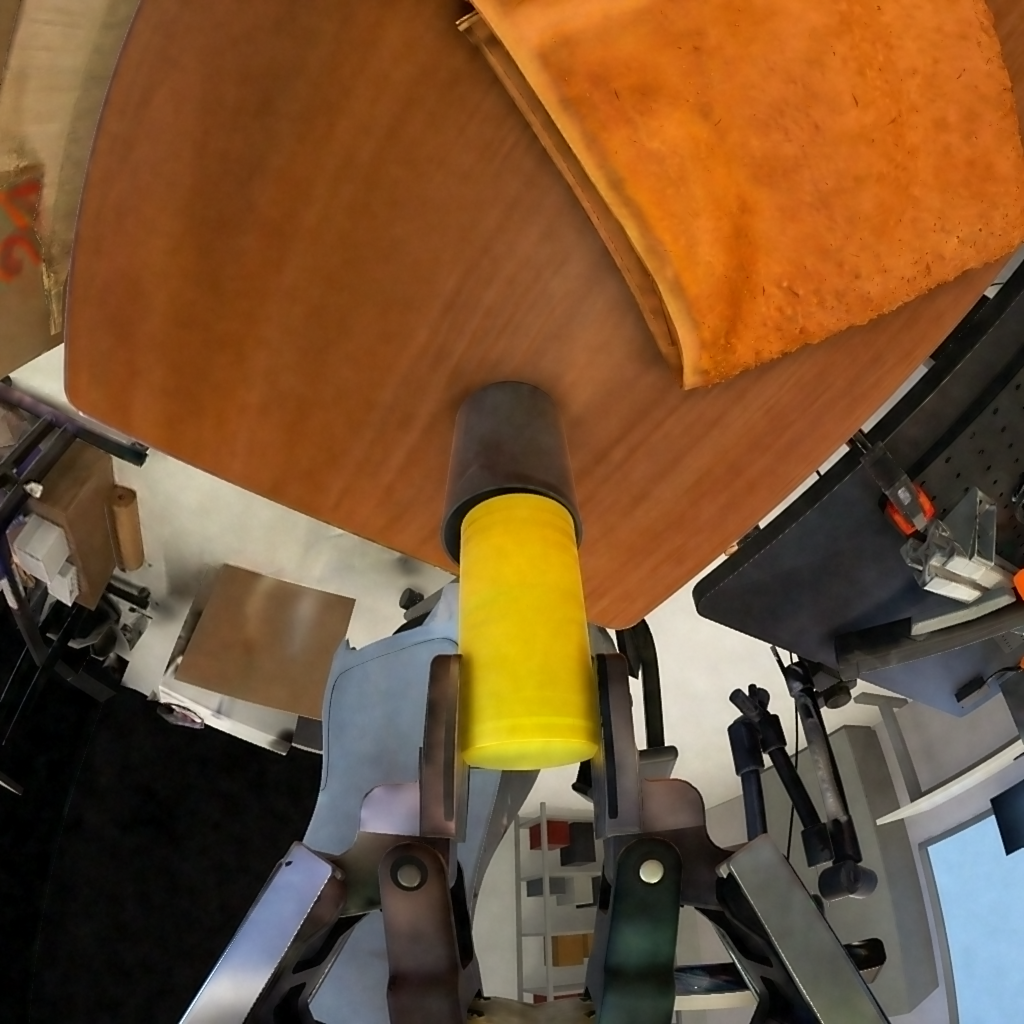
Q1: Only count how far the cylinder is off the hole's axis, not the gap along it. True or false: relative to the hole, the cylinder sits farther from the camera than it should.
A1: False
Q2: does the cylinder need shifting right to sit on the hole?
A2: no
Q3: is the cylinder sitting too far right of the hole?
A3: yes
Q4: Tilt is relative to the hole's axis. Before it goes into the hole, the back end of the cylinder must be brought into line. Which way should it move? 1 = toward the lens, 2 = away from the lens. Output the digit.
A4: 1
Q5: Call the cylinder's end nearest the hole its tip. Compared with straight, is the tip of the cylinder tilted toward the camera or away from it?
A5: The tip is tilted 8° toward the camera.
